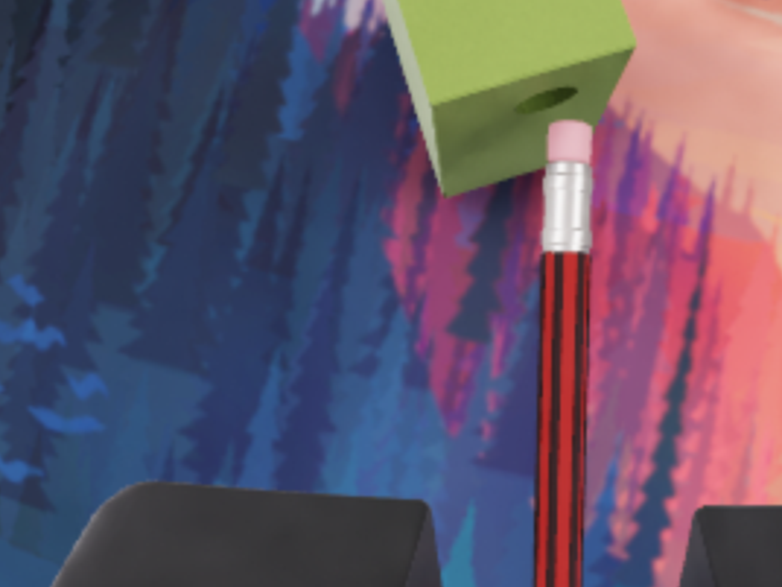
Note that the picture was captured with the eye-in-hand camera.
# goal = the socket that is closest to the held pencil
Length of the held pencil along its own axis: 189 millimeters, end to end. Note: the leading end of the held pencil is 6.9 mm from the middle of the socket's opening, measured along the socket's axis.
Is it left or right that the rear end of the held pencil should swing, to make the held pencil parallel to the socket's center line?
right

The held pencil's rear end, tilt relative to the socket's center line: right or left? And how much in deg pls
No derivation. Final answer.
left, 20.0 degrees

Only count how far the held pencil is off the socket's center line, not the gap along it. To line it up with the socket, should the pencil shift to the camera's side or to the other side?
the other side

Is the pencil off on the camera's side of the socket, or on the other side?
the camera's side

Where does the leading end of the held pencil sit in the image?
(569, 124)

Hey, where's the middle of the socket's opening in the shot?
(546, 100)

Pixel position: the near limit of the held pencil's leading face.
(568, 119)

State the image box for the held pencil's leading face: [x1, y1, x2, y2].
[548, 119, 591, 129]

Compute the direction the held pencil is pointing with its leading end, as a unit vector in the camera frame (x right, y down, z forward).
[0.03, -1.00, 0.07]

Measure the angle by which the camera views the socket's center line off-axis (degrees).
75.1 degrees

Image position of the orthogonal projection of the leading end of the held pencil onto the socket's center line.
(558, 136)

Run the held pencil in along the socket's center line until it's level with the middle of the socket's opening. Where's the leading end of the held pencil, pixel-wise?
(557, 87)

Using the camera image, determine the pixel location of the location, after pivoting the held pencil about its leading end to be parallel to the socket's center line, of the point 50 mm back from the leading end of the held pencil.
(665, 407)
